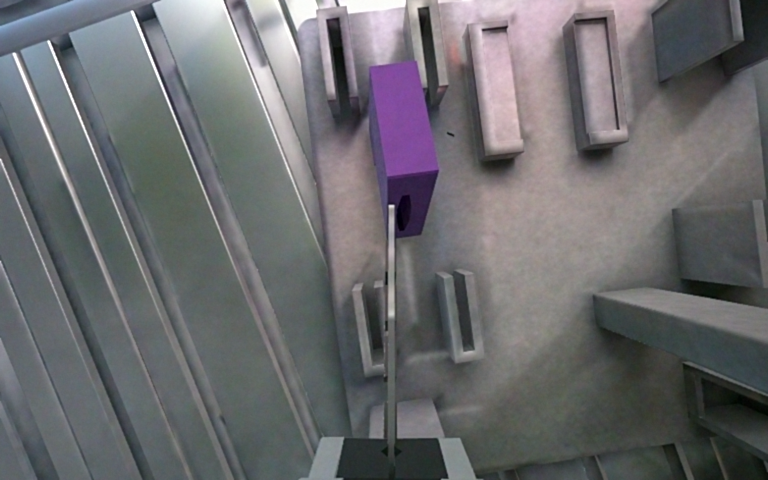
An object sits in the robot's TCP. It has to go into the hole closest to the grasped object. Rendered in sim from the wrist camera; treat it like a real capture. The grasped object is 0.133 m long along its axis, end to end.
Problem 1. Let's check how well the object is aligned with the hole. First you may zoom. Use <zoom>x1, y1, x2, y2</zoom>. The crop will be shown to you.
<zoom>170, 70, 570, 470</zoom>
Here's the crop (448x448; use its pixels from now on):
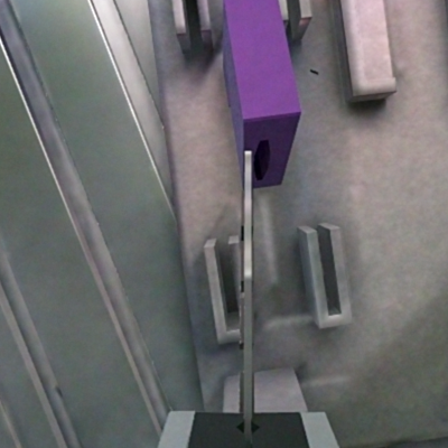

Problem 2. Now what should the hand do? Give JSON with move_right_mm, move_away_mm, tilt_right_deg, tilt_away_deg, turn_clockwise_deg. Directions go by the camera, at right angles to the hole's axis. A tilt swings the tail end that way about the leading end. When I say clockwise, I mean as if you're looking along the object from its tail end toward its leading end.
{"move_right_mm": 4.9, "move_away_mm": 6.0, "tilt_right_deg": 8, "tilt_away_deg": 11, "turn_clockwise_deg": 0}

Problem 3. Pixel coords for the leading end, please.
(247, 181)

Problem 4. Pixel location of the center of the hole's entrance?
(261, 162)

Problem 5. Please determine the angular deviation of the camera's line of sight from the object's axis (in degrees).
61.8 degrees

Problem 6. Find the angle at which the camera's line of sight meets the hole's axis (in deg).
69.8 degrees

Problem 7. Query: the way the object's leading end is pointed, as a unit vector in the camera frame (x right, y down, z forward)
[0.01, -0.89, 0.45]

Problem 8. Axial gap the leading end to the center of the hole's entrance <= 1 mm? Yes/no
No

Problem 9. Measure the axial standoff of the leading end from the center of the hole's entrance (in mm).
7.0 mm

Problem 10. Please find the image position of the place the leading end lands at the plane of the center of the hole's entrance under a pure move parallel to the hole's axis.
(243, 158)
